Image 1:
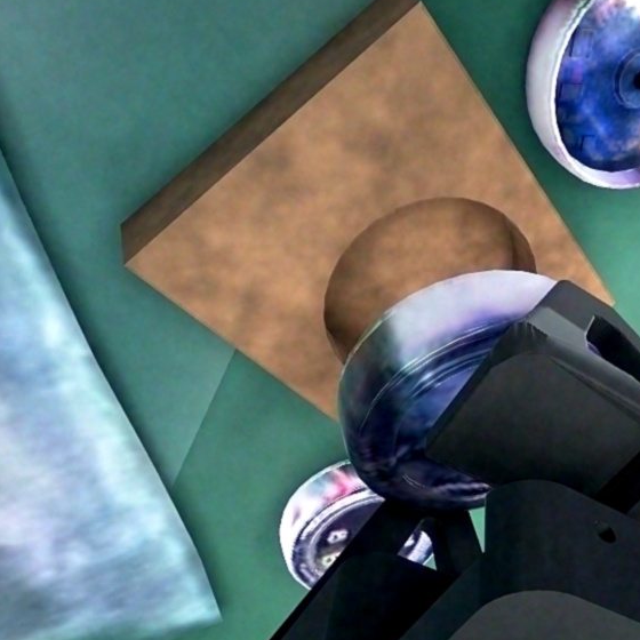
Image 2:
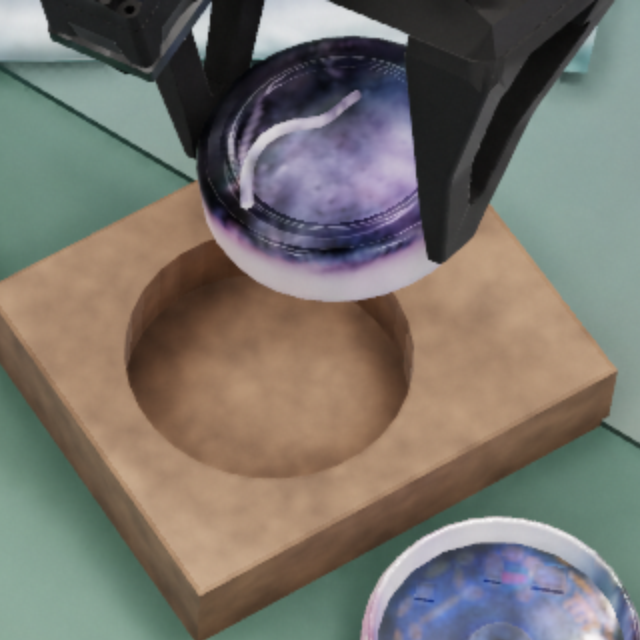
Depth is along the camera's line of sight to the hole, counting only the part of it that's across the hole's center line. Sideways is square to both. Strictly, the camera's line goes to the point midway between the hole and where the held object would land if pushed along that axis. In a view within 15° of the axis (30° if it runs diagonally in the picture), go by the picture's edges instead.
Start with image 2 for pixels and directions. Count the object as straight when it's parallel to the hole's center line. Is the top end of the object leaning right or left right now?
Left

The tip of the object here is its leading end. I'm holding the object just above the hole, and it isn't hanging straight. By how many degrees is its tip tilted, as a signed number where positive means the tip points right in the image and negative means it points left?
10°

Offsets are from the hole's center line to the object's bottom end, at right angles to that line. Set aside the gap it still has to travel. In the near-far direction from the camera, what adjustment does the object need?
Move it nearer the camera.

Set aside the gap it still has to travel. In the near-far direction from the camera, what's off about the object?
It's too far from the camera.

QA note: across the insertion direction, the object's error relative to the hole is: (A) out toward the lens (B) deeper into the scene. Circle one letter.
B

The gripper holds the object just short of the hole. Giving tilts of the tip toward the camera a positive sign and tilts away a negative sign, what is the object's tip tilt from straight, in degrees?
+4°

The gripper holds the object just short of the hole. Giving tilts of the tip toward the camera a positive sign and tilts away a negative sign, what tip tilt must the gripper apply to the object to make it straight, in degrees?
-4°

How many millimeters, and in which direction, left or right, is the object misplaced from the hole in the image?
14 mm, right

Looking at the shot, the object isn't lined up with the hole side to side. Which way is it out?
Right
